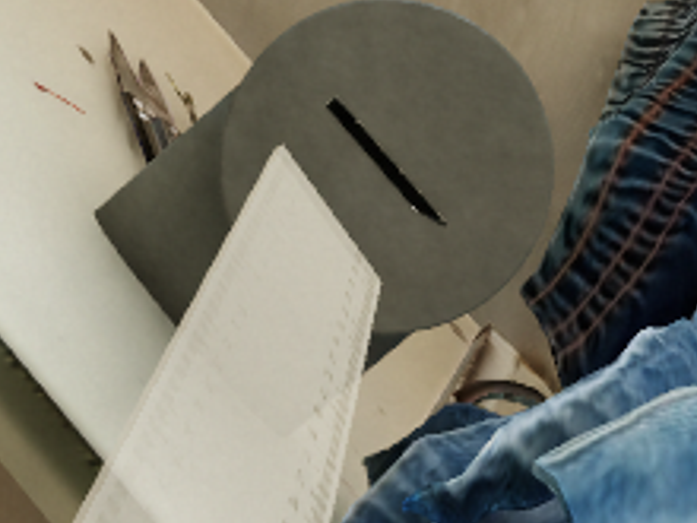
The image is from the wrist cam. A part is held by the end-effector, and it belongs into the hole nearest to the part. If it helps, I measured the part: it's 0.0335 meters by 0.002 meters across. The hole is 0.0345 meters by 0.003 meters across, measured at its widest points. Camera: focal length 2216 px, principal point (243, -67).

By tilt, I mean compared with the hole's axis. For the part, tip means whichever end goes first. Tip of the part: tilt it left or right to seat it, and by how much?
Left by 4°
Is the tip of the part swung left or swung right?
It's swung right.
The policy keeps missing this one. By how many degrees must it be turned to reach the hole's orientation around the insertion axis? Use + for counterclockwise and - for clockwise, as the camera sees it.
5°
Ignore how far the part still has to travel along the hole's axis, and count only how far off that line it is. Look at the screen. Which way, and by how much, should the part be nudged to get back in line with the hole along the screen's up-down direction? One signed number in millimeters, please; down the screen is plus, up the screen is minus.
-9.7 mm
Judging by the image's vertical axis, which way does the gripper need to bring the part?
Up
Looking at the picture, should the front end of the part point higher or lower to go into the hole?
lower
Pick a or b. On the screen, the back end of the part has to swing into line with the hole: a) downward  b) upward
b
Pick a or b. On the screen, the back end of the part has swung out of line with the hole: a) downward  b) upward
a
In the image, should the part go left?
No
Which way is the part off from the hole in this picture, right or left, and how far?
Left, 12.0 mm
